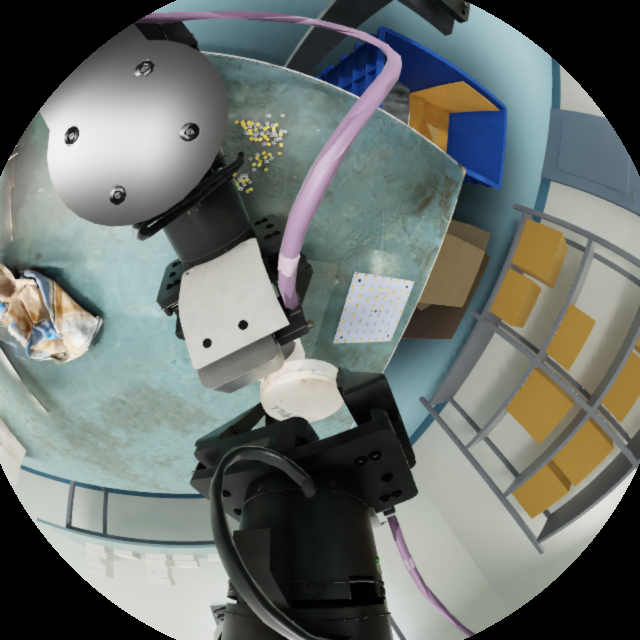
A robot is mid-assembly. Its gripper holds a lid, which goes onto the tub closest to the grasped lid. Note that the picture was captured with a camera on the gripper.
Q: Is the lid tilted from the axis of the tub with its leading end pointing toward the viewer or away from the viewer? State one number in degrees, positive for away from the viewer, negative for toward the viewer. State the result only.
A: -2
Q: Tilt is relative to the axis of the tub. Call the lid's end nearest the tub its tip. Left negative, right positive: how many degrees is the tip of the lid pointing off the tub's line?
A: 13°
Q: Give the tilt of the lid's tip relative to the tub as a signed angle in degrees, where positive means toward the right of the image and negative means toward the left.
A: +13°
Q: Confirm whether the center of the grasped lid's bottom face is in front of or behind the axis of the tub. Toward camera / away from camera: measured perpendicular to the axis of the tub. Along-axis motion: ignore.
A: in front
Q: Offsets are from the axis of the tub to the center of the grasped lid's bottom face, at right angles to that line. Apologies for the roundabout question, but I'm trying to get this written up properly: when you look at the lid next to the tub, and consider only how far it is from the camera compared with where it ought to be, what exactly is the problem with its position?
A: It's too close to the camera
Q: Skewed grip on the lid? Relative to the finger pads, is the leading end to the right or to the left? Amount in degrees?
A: right, 2°
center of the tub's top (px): (275, 361)
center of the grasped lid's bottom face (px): (302, 386)
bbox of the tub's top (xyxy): [245, 336, 304, 382]
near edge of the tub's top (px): (266, 338)
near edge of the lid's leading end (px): (292, 359)
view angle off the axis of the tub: 42°
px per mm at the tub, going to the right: 1.1
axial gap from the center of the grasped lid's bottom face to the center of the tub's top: 39.4 mm
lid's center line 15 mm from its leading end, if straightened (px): (308, 401)
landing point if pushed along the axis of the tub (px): (288, 354)
